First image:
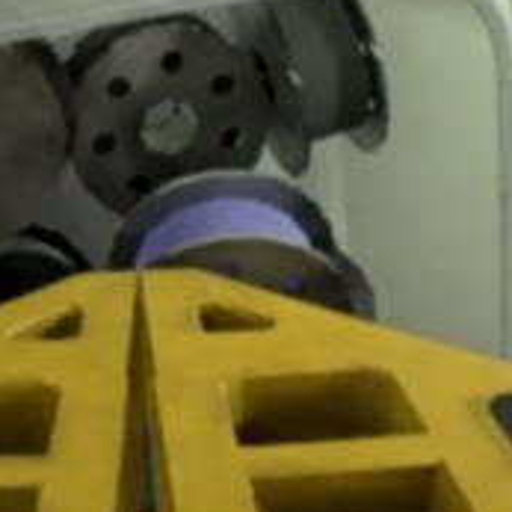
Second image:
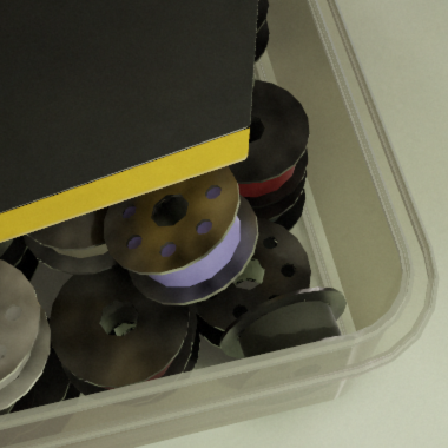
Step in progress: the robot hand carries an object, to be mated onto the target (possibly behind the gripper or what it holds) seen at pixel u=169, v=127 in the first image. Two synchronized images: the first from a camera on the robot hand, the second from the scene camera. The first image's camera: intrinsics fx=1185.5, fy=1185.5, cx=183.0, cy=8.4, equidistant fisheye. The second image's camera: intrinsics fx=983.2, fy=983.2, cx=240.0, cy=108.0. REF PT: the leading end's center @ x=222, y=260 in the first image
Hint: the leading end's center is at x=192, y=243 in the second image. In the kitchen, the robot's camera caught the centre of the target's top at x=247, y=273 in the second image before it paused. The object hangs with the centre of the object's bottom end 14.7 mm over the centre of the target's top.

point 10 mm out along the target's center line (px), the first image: x=195, y=161
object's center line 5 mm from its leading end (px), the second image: x=179, y=224
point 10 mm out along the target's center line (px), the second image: x=245, y=244
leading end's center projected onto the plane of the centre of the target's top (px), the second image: x=198, y=285
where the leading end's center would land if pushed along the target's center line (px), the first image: x=182, y=200
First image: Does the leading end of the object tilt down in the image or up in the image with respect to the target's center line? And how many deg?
17 deg up
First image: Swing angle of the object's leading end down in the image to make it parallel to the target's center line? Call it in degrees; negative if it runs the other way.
17
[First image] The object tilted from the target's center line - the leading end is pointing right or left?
right
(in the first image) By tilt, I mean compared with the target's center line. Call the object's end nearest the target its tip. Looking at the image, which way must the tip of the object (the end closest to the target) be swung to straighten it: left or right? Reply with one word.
left
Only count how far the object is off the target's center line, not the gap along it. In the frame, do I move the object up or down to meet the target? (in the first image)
up
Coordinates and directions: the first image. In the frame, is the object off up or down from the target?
down
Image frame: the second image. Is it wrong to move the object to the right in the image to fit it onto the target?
No
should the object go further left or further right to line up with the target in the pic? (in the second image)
further right
